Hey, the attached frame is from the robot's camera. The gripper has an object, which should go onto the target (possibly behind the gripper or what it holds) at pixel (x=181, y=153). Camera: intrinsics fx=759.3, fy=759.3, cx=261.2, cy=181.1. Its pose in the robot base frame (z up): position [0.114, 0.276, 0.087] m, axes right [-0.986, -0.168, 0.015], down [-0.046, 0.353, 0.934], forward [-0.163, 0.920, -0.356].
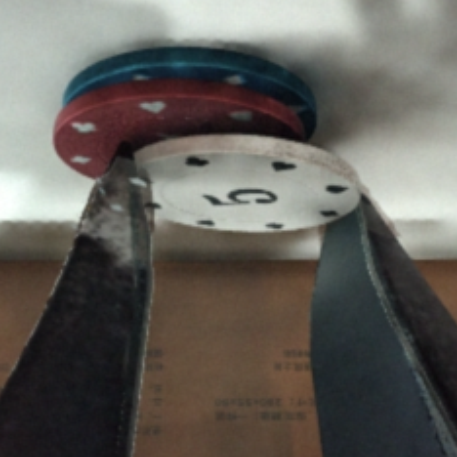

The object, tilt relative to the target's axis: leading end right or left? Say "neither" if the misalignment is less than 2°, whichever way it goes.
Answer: right

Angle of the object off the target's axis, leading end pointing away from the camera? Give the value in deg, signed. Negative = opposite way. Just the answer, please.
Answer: -1.0

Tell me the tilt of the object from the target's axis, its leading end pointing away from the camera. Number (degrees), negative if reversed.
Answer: -1.0

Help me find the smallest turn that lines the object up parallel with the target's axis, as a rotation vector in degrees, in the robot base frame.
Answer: [1, -3, 0]

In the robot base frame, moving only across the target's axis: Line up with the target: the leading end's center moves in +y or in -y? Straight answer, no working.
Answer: -y

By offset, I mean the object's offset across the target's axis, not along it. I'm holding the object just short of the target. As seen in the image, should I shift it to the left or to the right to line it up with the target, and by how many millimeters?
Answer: To the left, 9.6 mm

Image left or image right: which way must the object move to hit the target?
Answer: Image left

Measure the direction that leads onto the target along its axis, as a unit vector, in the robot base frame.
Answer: [0.00, 0.00, -1.00]

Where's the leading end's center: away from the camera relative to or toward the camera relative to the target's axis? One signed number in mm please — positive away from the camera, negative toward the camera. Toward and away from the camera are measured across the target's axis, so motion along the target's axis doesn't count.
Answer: 6.3

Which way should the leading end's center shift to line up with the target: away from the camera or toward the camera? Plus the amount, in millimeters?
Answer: toward, 6.3 mm

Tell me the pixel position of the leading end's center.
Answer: (241, 181)

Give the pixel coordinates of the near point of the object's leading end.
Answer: (246, 133)

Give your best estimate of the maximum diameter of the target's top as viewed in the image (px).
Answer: 255 px

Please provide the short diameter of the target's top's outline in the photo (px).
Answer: 98 px

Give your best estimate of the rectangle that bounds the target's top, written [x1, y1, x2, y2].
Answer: [51, 97, 306, 196]

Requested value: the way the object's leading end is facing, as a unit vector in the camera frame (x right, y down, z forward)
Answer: [0.04, -0.94, 0.34]

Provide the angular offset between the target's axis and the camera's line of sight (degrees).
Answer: 67.1°

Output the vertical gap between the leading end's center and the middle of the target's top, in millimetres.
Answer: 2.0 mm

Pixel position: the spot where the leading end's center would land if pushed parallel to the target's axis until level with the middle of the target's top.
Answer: (241, 169)

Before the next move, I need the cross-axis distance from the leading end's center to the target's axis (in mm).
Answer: 11.5 mm
